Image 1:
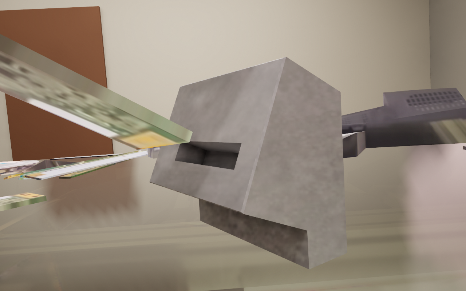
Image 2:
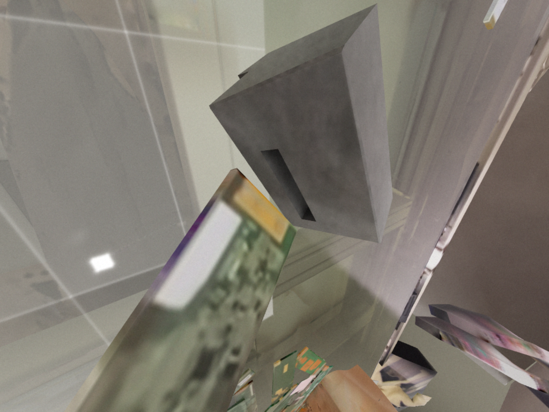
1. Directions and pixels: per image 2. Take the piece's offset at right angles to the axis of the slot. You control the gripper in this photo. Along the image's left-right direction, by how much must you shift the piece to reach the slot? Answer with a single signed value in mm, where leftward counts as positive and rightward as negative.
-5.8 mm
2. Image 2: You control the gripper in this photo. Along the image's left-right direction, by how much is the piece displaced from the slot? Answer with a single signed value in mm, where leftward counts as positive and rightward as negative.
+5.8 mm
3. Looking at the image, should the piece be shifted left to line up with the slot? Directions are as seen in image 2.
No
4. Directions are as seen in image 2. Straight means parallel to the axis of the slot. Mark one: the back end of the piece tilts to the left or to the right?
right
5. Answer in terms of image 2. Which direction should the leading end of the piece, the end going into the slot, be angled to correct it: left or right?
right
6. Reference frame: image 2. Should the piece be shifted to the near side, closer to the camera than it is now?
No
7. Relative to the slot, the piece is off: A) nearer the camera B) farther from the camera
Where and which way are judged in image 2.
A
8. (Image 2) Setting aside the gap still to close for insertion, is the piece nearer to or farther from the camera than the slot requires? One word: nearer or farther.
nearer
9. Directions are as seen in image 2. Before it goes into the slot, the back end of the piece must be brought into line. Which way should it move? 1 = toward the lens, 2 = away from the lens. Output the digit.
2
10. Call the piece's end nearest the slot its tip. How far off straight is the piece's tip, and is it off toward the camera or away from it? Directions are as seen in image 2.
2°, away from the camera
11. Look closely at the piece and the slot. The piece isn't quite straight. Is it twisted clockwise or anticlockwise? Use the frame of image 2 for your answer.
anticlockwise
